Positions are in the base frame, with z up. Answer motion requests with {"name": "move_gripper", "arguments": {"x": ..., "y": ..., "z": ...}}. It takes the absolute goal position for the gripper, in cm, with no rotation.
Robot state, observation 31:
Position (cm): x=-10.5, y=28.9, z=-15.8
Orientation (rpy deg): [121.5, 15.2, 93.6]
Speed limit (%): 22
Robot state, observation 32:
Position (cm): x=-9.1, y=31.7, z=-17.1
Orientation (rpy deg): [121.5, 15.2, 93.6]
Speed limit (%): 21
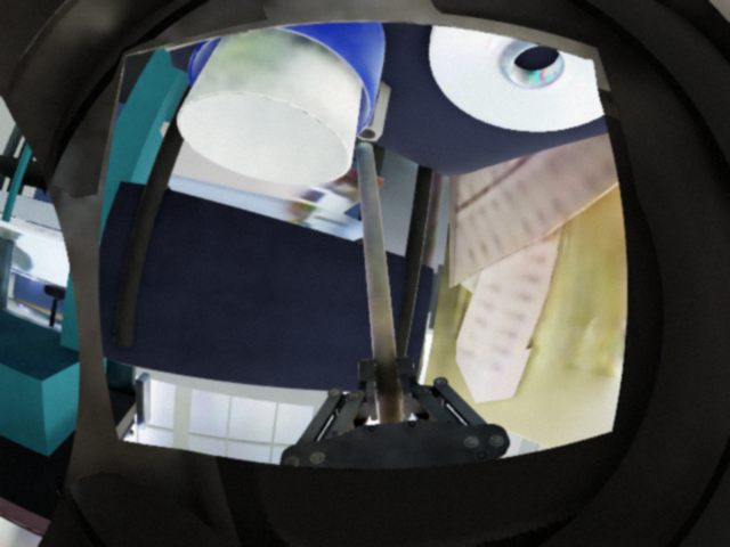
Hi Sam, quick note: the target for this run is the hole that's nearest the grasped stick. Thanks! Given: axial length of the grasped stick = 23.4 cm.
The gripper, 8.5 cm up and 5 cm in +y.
{"name": "move_gripper", "arguments": {"x": -9.1, "y": 36.7, "z": -8.6}}
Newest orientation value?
[121.5, 15.2, 93.6]
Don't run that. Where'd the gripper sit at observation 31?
x=-10.5, y=28.9, z=-15.8
